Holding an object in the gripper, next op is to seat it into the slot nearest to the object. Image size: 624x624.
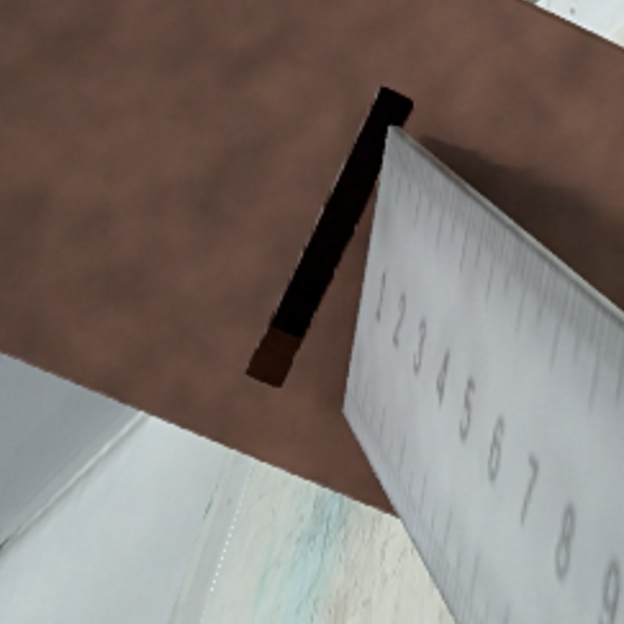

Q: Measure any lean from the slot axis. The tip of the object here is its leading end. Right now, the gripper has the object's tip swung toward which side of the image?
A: Left
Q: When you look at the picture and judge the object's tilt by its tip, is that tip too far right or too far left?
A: The tip is too far left.
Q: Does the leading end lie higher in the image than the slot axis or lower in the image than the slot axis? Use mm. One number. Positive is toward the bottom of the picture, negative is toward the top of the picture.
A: 2.7
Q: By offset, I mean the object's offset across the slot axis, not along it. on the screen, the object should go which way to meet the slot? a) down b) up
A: b
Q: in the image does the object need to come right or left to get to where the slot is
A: left
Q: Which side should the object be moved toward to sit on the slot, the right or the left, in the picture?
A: left
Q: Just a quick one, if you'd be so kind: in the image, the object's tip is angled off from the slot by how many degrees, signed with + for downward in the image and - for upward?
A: -4°
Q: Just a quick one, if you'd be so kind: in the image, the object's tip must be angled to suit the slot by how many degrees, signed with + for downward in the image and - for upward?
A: +4°
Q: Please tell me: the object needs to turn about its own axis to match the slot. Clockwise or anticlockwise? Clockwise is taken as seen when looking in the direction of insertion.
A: clockwise
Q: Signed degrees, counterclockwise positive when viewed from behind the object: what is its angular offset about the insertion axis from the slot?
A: +15
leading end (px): (370, 271)
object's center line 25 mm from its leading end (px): (416, 330)
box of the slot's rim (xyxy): [243, 84, 416, 389]
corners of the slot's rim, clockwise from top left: (379, 84), (416, 101), (280, 389), (243, 374)
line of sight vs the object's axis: 13°
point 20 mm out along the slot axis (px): (316, 265)
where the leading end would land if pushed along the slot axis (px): (371, 268)
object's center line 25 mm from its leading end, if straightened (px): (359, 310)
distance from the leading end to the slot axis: 4.3 mm
